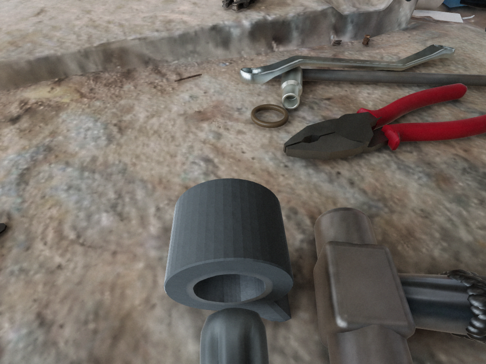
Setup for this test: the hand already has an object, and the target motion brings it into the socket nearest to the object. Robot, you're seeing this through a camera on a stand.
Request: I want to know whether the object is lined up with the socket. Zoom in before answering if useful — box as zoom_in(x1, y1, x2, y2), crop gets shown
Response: zoom_in(150, 204, 310, 364)
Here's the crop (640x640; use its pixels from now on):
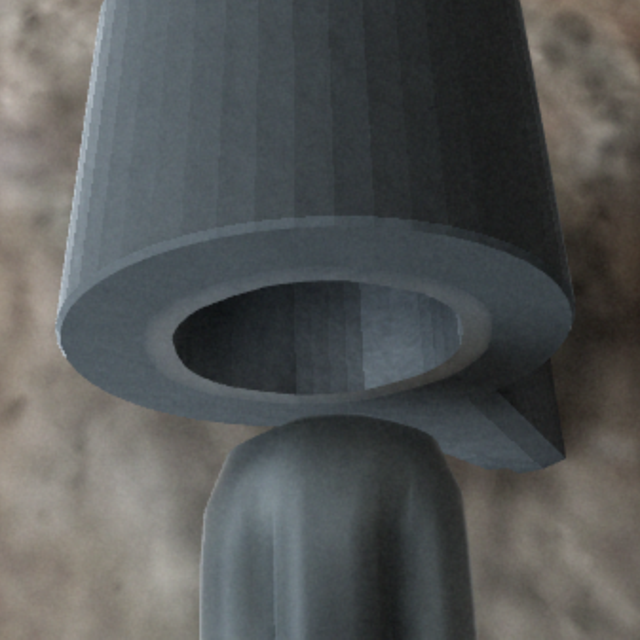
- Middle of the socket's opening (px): (319, 343)
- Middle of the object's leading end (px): (331, 433)
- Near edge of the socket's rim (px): (317, 280)
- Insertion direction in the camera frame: [-0.05, -0.74, 0.67]
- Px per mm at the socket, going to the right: 11.4
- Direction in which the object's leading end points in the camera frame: [-0.07, -0.72, 0.69]
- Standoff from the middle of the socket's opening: 0.68 cm
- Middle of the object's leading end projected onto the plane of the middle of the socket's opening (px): (329, 353)

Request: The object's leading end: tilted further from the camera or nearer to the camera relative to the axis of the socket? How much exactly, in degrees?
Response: Further, 1.1°

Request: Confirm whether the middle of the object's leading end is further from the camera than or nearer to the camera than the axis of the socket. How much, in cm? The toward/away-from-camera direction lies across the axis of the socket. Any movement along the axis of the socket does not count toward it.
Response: Further, 0.25 cm

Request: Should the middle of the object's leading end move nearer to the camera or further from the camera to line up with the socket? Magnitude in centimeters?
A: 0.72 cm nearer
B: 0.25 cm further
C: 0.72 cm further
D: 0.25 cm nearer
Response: D

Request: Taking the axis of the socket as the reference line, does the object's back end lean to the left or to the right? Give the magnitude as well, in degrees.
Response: Right, 1.1°

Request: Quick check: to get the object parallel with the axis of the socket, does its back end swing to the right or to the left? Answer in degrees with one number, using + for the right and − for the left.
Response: -1.1
